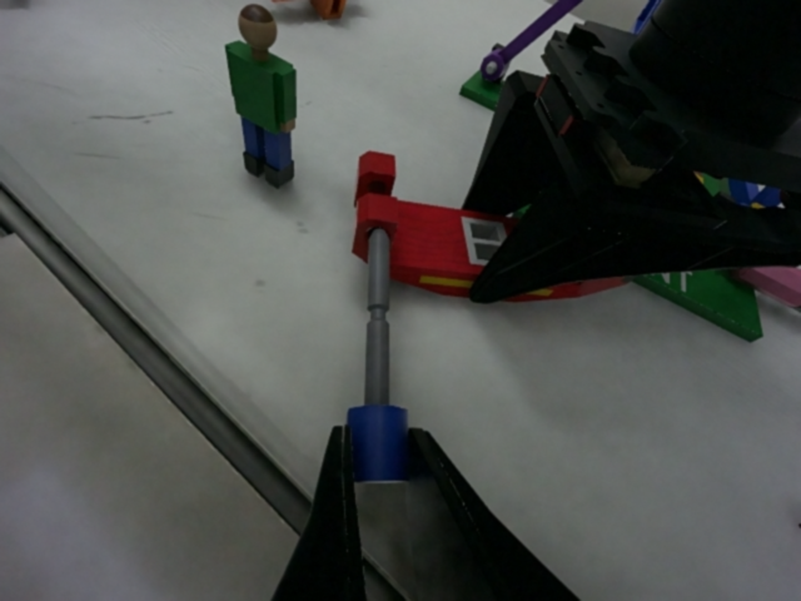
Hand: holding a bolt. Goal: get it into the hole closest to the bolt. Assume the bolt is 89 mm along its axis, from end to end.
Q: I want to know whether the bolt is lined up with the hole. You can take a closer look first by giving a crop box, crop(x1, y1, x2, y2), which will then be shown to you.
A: crop(280, 90, 480, 290)
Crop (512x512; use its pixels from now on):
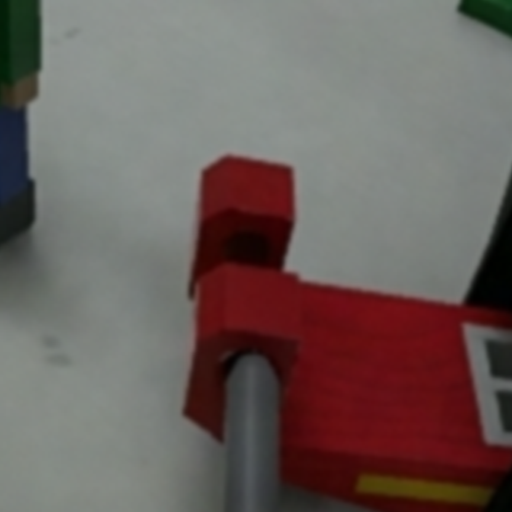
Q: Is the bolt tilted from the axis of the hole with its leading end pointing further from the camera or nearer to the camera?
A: nearer
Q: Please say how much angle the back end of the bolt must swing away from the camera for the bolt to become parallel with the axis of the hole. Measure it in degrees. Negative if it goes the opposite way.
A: -5.3
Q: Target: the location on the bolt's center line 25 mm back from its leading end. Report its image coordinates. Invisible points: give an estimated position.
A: x=251, y=502
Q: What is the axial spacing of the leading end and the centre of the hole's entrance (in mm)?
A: 30 mm
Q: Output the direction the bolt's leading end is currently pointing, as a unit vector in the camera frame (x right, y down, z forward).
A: [-0.02, -0.88, 0.47]
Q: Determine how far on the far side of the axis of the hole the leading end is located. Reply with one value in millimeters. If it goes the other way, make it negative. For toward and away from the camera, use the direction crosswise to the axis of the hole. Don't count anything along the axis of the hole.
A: -4
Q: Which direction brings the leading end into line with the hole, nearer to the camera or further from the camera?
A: further
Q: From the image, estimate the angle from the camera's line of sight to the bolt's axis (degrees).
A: 51.4°
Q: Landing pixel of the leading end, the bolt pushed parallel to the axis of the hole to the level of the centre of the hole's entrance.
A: x=251, y=237
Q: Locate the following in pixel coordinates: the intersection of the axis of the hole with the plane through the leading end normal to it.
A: x=247, y=378
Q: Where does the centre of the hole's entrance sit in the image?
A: x=246, y=253
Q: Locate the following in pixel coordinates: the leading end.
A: x=253, y=363
